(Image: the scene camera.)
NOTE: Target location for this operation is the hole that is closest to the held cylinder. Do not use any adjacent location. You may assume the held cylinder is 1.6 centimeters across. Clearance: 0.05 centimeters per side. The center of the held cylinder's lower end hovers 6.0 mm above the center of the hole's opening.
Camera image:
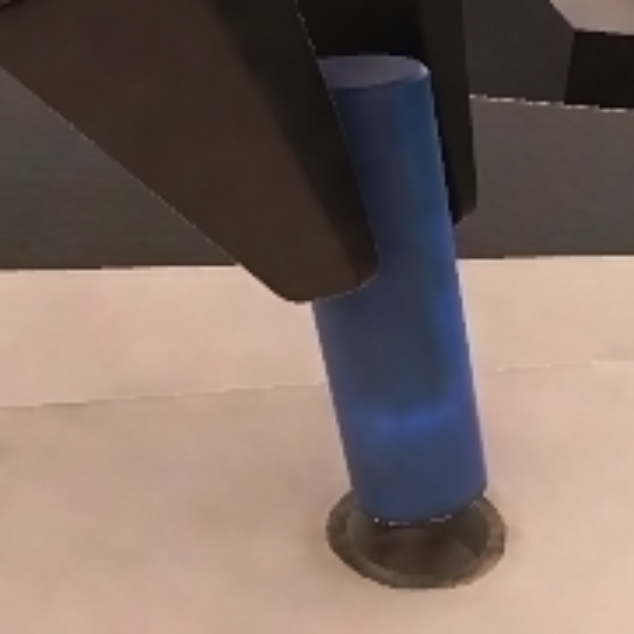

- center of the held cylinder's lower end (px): (422, 490)
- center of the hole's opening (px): (419, 527)
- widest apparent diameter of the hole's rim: 141 px
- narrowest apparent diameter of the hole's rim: 91 px
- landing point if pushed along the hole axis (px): (418, 527)
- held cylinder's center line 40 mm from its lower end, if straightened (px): (454, 184)
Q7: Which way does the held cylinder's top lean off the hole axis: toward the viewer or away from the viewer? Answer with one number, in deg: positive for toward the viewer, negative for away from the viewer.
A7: -7
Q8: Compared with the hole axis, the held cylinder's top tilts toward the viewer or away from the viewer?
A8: away
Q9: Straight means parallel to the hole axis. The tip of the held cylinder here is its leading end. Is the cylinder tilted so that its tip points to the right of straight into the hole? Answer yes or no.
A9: yes
